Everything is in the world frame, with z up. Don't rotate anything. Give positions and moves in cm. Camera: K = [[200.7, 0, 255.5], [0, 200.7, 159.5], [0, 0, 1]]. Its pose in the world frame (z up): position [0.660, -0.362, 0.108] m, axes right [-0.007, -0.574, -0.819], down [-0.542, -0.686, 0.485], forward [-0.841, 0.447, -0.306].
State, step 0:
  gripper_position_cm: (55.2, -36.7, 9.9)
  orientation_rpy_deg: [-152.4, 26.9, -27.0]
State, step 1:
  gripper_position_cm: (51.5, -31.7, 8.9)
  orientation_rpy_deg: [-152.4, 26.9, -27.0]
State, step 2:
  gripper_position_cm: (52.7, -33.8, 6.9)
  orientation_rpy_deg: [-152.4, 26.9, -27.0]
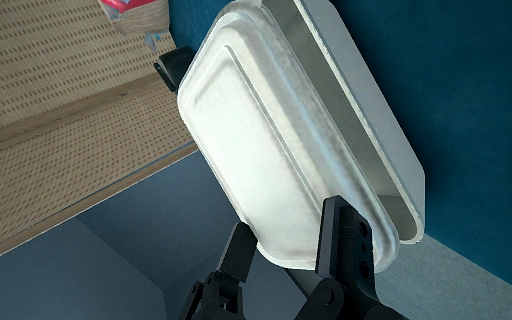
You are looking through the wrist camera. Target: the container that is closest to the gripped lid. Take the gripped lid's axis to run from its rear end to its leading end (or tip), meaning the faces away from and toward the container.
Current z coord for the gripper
6.9
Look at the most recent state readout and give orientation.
[-152.4, 26.9, -27.0]
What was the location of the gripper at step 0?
(55.2, -36.7, 9.9)
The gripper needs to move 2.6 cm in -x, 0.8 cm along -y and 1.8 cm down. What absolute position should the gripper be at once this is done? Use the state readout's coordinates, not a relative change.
(50.1, -34.6, 5.1)
